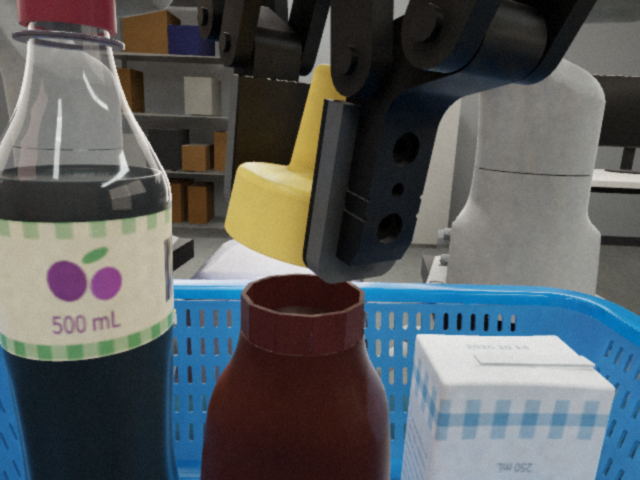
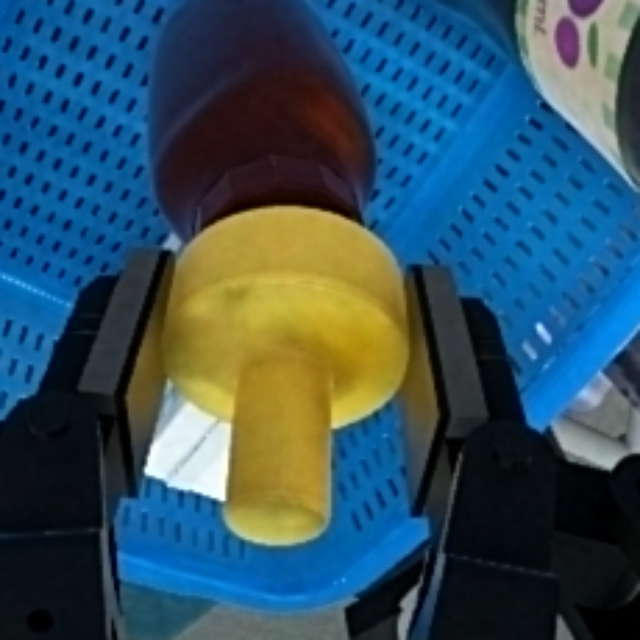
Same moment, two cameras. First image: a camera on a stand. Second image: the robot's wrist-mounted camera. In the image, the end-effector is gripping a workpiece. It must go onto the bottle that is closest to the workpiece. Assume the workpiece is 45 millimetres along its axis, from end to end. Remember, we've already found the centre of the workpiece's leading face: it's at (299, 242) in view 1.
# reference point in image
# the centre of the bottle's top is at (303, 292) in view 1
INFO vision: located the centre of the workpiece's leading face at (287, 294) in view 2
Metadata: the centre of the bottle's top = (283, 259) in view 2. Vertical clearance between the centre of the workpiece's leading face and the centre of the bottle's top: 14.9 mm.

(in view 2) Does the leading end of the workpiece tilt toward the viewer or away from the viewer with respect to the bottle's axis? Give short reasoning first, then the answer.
If it were straight, the workpiece would be seen about 37° from end-on
It's seen about 46° from end-on
Its back end leans 46 - 37 = 9° away from the viewer, so its leading end points toward the viewer
So: toward
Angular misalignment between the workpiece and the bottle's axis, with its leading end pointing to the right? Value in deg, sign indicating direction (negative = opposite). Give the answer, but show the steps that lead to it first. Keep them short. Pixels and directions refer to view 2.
Leading end at (287, 294)
30 mm back along its center line: (280, 439)
If it were straight, that would be at (312, 417)
The difference has a component of 35.4 px to the left
At about 6.86 px/mm, that's 35.4 / 6.86 = 5.2 mm
Its back end leans asin(5.2 / 30) = 10° that way, so its leading end points to the right
So: 10
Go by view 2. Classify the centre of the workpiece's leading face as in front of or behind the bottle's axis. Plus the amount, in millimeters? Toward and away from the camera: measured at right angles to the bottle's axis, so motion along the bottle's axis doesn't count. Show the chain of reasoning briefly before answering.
View 2: leading end at (287, 294), bottle at (283, 259)
View 1: leading end at (299, 242), bottle at (303, 292)
Let g be the gap along the axis, d the offset away from view 2's camera, and s the offset to the right in view 2
s ≈ -0.6 mm
In view 2 it looks 6.2 mm out along the axis: 0.57 g + 0.82 d = 6.2
In view 1 it looks 13.2 mm out along the axis: 0.94 g + 0.24 d + 0.25 s = 13.2
Solving: g = 14.9 mm, d = -2.8 mm
So: 2.8 mm in front
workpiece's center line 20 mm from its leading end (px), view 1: (319, 169)
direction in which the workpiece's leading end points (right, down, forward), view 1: [-0.26, 0.93, 0.25]
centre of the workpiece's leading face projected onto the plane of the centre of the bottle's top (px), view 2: (278, 248)
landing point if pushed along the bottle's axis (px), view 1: (298, 295)
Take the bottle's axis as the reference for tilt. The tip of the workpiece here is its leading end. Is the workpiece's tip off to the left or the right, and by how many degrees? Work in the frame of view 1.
The left, 13°
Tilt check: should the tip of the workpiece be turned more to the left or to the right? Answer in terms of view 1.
right
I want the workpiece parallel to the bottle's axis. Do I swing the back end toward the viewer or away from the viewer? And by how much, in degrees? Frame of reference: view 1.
2° away
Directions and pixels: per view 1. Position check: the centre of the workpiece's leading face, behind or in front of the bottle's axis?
in front
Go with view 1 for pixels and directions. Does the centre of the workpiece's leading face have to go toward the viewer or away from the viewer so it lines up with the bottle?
away
